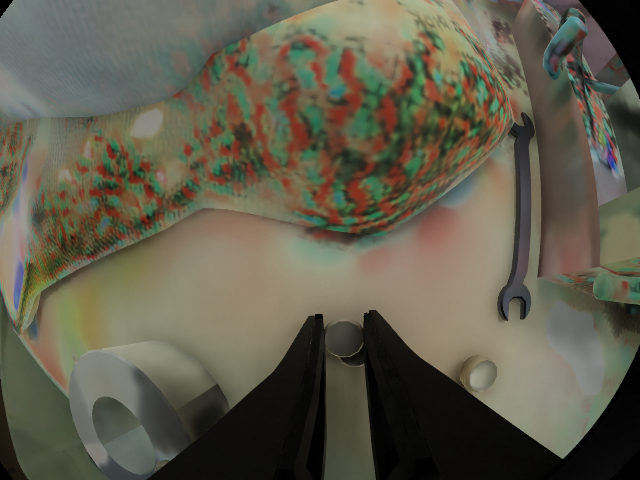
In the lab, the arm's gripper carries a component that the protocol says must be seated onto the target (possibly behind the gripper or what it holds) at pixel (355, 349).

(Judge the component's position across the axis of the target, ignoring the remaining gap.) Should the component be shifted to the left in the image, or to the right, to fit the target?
It should be shifted to the right.

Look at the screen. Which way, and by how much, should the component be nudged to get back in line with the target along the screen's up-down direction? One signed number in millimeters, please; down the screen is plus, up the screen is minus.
+7 mm

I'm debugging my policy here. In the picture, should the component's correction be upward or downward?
Downward

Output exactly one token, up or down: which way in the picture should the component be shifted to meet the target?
down
